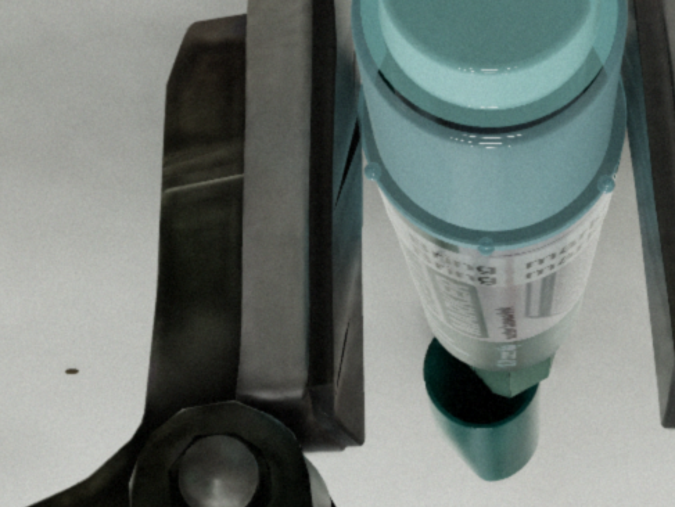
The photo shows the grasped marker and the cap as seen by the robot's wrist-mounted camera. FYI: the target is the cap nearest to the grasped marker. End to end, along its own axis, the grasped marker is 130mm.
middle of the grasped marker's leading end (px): (504, 341)
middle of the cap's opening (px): (482, 369)
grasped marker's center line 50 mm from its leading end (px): (500, 253)
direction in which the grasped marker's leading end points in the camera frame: [0.04, 0.39, 0.92]
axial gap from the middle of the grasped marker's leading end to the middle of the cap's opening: 20.3 mm
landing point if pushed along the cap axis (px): (506, 387)
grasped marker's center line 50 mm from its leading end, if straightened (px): (496, 190)
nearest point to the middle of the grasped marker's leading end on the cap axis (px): (478, 321)

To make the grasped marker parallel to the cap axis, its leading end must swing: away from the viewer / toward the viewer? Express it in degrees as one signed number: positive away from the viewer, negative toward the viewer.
-9

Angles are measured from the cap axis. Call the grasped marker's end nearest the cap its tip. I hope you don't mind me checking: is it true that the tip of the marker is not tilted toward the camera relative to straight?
Yes

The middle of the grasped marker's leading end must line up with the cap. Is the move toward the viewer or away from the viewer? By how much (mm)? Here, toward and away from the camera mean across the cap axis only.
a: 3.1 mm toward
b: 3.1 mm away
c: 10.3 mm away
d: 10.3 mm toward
b

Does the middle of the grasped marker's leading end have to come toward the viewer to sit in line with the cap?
no
